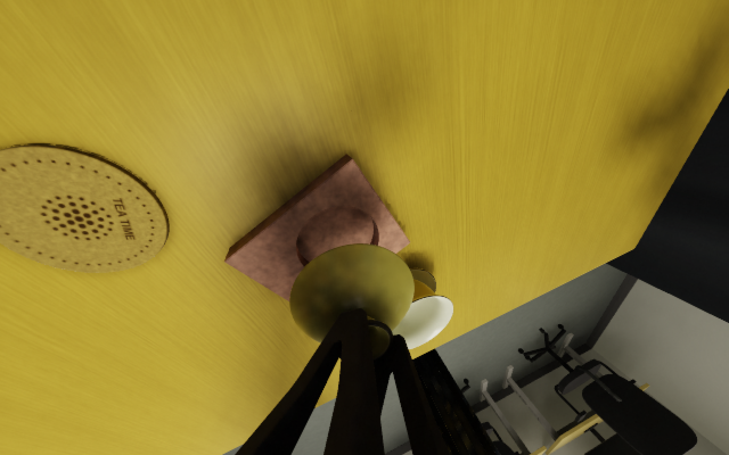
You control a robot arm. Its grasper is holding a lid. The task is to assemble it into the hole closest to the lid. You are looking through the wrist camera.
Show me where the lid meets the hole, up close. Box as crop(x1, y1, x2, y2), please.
crop(210, 140, 460, 390)
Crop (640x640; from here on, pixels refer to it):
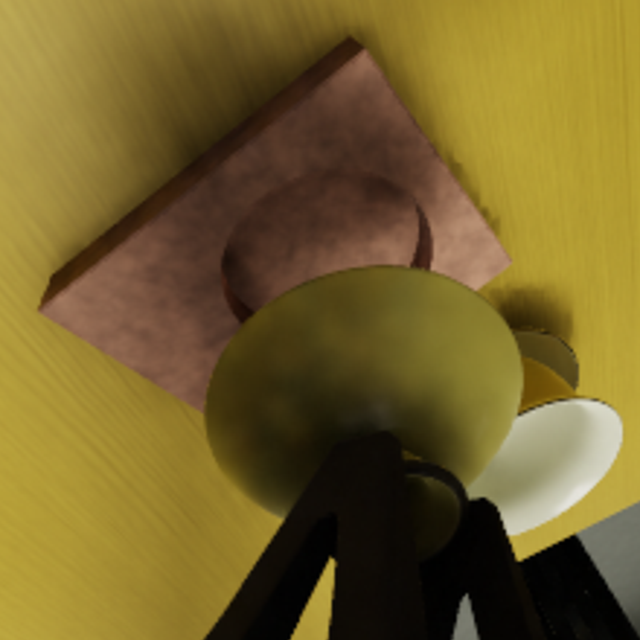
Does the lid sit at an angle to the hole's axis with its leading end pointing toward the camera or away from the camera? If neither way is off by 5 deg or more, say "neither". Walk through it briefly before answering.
Leading end at (371, 405)
10 mm back along its center line: (377, 435)
If it were straight, that would be at (382, 438)
The difference has a component of 4.0 px toward the camera
At about 2.89 px/mm, that's 4.0 / 2.89 = 1.4 mm
Its back end leans asin(1.4 / 10) = 8° that way, so its leading end points away from the camera
Answer: Away
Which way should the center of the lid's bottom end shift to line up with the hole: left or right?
Right
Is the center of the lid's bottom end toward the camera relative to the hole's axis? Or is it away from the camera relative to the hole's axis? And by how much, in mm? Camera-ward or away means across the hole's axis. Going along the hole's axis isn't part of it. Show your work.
Leading end at (371, 405), hole at (333, 268)
Gap along the axis ≈ 77.3 mm
Pushed straight in, it lands at (314, 245)
Its miss has a component of 27.9 px toward the camera
Scale that way ≈ 2.29 px/mm
Offset = 27.9 / 2.29 = 12.2 mm
Answer: Toward, 12.2 mm
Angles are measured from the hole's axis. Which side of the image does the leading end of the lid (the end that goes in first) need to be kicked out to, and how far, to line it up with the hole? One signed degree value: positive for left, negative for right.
5°
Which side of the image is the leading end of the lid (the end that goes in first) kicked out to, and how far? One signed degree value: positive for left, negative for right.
-5°
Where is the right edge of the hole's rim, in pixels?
(431, 231)
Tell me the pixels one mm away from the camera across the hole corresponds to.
2.2
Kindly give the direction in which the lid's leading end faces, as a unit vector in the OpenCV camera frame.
[-0.19, -0.37, 0.91]
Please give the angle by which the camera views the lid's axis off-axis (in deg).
41 deg
